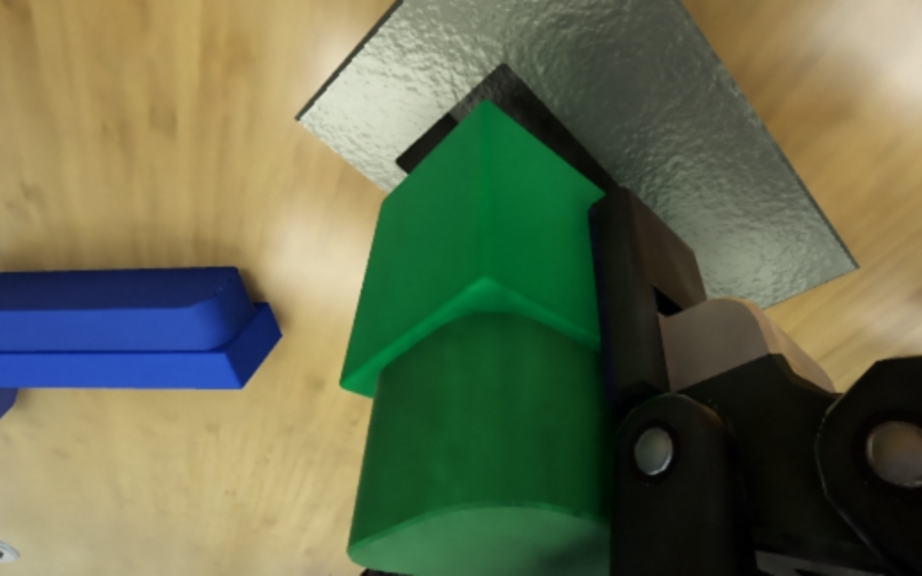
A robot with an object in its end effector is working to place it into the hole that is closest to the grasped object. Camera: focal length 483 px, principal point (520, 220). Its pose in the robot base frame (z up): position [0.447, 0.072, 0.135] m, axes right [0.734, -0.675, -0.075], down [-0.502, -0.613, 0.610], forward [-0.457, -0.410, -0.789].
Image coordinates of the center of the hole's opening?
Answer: (551, 216)
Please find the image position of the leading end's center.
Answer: (549, 235)
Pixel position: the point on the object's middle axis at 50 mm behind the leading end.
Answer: (583, 495)
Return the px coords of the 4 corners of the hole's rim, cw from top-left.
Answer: (392, 161), (504, 60), (693, 266), (583, 322)
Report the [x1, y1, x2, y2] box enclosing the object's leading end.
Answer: [379, 96, 693, 323]
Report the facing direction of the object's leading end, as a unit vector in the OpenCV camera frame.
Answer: [-0.05, -0.69, 0.72]
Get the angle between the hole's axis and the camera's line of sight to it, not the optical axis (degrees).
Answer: 37°
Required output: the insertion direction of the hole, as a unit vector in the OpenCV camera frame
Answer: [0.07, -0.61, 0.79]
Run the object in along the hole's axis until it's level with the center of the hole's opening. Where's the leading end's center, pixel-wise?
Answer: (550, 216)
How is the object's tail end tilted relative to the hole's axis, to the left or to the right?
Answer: Right
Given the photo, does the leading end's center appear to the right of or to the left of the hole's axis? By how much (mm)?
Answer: Left, 0.2 mm
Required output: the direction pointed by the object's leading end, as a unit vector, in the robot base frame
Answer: [-0.02, 0.16, -0.99]
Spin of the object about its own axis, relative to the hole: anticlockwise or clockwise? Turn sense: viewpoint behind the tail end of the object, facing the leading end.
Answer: Anticlockwise
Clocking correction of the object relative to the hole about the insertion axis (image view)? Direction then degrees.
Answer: CW 4 deg
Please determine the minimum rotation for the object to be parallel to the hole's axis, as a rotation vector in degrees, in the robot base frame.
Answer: [-9, -1, 0]
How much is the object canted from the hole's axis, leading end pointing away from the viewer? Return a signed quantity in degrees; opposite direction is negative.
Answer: -6
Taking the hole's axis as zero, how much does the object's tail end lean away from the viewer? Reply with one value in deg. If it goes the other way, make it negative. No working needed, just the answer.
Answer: 6
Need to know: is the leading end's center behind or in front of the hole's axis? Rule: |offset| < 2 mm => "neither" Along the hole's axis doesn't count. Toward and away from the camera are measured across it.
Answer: neither
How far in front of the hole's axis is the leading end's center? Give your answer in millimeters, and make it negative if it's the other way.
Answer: 0.1
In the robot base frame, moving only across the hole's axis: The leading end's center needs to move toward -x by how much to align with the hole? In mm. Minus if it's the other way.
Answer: -0.1
